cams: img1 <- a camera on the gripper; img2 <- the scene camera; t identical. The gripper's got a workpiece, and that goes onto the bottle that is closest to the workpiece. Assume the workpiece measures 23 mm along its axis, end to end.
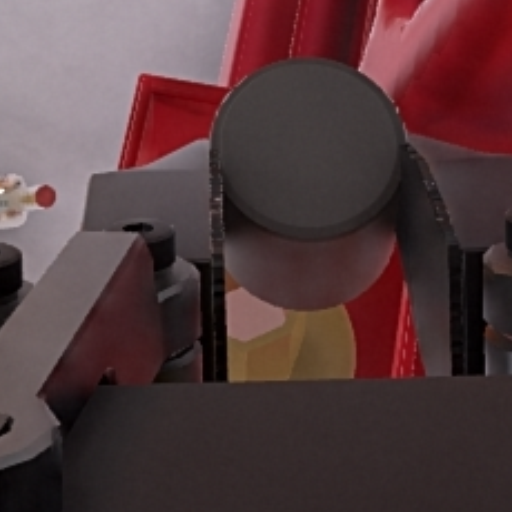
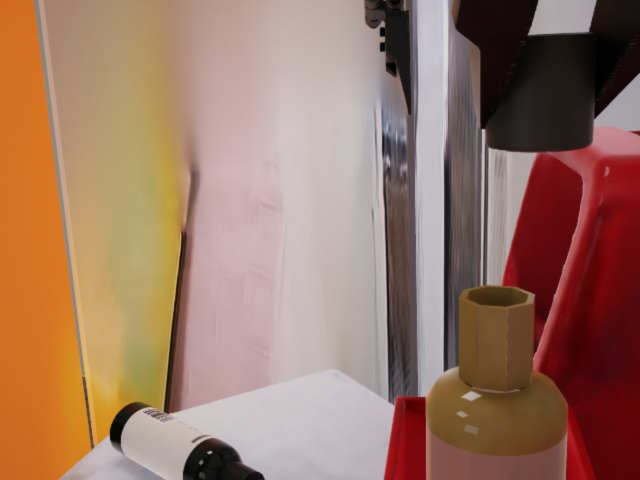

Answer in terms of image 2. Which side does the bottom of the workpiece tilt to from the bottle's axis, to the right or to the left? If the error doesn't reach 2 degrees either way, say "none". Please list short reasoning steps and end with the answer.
Bottom at x=538, y=146
20 mm back along its center line: x=540, y=49
If it were straight, that would be at x=540, y=49
The difference has a component of 0.5 px to the left
At about 5.04 px/mm, that's 0.5 / 5.04 = 0.1 mm
Its top leans asin(0.1 / 20) = 0° that way
Final answer: none

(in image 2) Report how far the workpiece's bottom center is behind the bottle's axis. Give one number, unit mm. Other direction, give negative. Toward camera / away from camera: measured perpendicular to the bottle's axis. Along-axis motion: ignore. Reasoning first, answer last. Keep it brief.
Image 2: bottom at x=538, y=146, bottle at x=496, y=296
Image 1: bottom at x=304, y=224, bottle at x=242, y=289
Let g be the gap along the axis, d the offset away from image 2's camera, and s the offset to the right in image 2
s ≈ 8.3 mm
In image 2 it looks 32.1 mm out along the axis: 0.95 g + 0.31 d - 0.01 s = 32.1
In image 1 it looks 7.5 mm out along the axis: 0.34 g + 0.91 d - 0.24 s = 7.5
Solving: g = 34.7 mm, d = -2.5 mm
Final answer: -2.5
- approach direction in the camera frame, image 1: [0.00, 0.57, 0.82]
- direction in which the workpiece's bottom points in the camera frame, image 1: [0.01, 0.58, 0.82]
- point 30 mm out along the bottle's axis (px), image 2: x=498, y=166
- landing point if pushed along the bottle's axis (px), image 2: x=534, y=301
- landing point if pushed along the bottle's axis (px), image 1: x=297, y=323
